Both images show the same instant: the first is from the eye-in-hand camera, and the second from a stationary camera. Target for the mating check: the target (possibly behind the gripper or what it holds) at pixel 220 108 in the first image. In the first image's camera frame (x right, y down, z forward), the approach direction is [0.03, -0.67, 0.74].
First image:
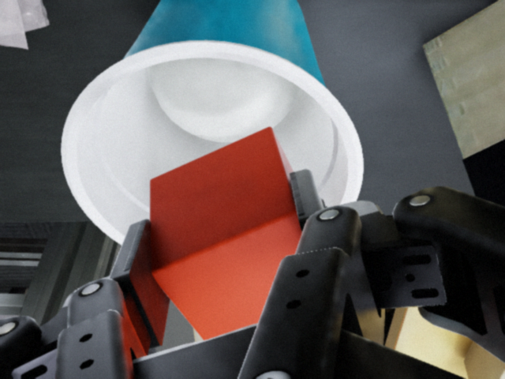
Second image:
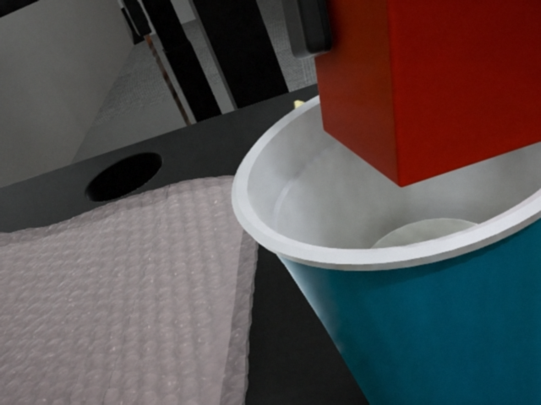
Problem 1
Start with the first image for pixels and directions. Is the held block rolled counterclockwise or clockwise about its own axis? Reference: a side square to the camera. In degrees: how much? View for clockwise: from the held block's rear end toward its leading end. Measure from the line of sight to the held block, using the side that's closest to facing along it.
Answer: Counterclockwise, 16°
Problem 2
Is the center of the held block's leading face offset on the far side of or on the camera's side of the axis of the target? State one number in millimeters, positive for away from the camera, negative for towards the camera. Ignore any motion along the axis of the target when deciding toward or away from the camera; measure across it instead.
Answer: 6.8
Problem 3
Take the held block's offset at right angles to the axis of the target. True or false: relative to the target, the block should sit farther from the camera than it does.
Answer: False
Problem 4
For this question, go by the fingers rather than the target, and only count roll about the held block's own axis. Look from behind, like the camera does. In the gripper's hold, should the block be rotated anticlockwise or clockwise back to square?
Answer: It should be rotated clockwise by 7 degrees.
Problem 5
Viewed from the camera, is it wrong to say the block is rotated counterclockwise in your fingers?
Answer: No
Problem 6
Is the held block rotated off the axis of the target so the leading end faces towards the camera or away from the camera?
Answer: Away
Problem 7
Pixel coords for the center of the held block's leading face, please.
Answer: x=236, y=198
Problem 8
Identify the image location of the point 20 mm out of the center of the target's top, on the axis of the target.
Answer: x=216, y=140
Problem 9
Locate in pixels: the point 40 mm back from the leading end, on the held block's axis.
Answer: x=252, y=282
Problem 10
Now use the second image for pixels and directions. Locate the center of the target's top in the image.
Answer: x=424, y=242
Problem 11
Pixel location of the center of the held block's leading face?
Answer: x=429, y=134
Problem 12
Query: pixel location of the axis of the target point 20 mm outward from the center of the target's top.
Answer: x=411, y=193
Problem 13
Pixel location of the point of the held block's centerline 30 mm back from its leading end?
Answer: x=425, y=22
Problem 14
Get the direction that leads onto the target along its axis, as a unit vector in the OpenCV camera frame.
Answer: [0.33, 0.79, 0.52]
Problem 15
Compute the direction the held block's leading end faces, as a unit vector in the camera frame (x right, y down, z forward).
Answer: [0.16, 0.86, 0.48]
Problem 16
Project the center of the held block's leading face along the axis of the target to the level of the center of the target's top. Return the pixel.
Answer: x=455, y=252
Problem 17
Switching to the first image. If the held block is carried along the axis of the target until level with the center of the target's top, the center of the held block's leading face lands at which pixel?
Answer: x=242, y=125
